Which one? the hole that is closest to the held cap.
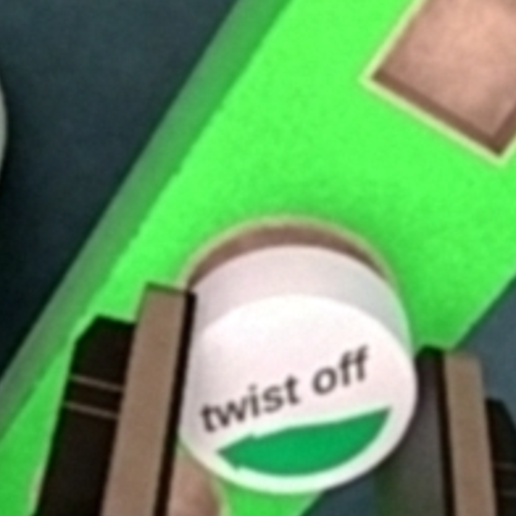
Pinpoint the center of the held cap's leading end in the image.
(289, 349)
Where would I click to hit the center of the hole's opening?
(285, 315)
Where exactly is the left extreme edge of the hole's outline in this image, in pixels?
(181, 315)
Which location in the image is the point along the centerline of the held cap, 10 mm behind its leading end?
(293, 392)
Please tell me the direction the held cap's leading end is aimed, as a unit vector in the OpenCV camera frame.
[0.05, -0.40, 0.92]
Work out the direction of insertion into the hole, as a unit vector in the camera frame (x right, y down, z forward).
[0.09, -0.43, 0.90]
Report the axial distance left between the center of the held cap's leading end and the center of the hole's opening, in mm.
26.8 mm
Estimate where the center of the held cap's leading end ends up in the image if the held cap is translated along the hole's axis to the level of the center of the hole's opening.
(289, 247)
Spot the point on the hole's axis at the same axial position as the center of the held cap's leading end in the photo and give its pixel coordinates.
(285, 421)
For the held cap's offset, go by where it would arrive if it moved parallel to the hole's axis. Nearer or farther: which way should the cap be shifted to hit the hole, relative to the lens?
Farther
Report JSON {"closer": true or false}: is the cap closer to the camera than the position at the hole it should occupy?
{"closer": true}
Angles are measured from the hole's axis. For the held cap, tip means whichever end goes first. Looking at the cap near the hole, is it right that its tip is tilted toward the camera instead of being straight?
No
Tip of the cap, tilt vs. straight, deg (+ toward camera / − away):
-2.0°
